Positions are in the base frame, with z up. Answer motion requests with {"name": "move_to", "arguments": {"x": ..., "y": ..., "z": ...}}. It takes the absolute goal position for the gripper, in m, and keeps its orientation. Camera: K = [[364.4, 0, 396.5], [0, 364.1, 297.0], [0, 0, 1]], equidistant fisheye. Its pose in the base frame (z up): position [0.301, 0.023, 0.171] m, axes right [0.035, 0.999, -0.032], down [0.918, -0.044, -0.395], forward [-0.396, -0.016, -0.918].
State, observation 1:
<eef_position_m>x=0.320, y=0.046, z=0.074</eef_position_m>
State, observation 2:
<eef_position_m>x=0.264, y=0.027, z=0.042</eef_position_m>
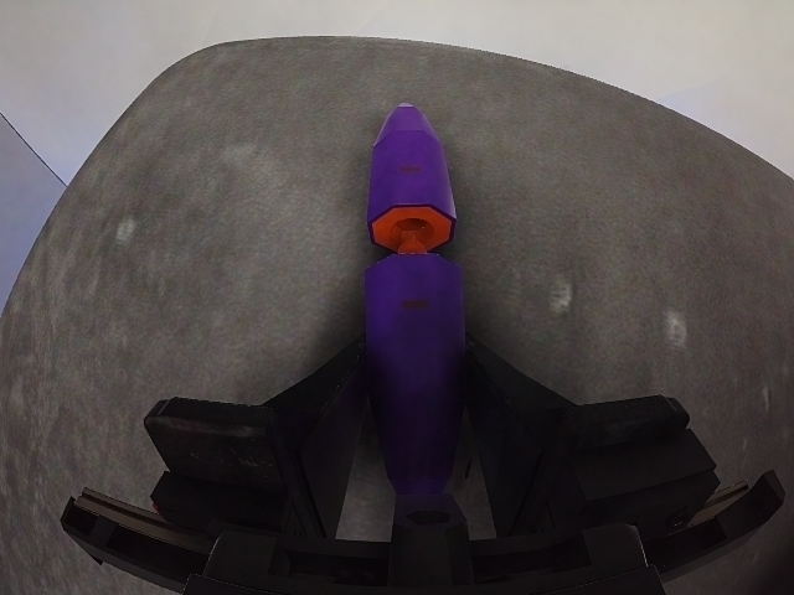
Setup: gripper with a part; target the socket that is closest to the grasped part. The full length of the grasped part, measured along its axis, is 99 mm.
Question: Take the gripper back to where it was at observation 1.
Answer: {"name": "move_to", "arguments": {"x": 0.320, "y": 0.046, "z": 0.074}}

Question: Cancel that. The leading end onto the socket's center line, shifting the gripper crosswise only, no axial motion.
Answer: {"name": "move_to", "arguments": {"x": 0.264, "y": 0.027, "z": 0.044}}
